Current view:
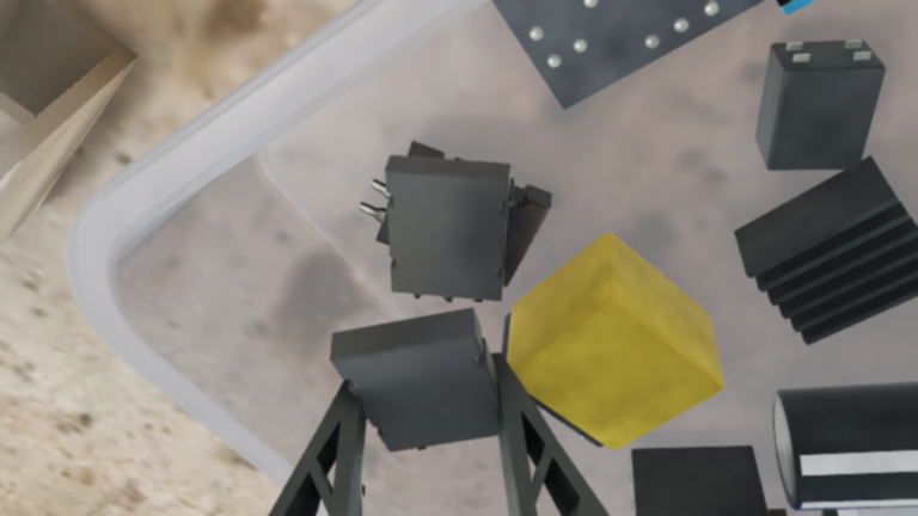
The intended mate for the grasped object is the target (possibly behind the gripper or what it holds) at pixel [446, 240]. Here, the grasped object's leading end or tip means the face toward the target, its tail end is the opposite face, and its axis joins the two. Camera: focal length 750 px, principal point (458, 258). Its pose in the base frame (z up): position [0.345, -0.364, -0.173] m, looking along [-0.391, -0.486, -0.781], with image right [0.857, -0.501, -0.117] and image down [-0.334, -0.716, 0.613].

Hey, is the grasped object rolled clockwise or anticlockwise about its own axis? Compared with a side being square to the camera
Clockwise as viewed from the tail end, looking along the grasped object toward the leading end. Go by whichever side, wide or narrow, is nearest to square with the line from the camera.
Anticlockwise
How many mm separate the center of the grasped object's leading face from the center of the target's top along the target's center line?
24 mm
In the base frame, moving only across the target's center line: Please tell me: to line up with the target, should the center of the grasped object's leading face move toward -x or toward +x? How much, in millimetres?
+x, 2 mm
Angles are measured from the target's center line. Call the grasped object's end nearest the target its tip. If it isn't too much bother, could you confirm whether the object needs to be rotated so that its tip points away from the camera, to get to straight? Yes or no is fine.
Yes
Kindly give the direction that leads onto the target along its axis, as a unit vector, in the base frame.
[0.00, 0.00, -1.00]
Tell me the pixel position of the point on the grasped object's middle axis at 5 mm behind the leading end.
(428, 401)
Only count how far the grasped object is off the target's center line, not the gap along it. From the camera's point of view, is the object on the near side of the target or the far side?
The far side.
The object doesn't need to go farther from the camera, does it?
No, it doesn't.
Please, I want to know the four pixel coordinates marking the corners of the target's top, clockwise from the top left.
(384, 169), (510, 178), (501, 303), (390, 293)
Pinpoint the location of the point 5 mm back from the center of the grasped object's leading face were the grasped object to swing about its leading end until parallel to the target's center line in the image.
(422, 397)
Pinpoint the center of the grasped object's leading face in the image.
(427, 371)
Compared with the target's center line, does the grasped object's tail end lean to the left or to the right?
Right
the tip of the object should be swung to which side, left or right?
right
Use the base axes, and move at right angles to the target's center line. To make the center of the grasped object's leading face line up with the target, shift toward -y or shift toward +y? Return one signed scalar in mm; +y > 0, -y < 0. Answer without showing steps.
5
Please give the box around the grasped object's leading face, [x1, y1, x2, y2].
[332, 305, 510, 424]
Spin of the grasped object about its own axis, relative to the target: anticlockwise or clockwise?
Anticlockwise
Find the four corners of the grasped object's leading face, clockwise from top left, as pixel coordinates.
(332, 331), (473, 305), (510, 405), (389, 424)
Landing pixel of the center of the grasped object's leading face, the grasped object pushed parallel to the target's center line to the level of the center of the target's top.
(449, 266)
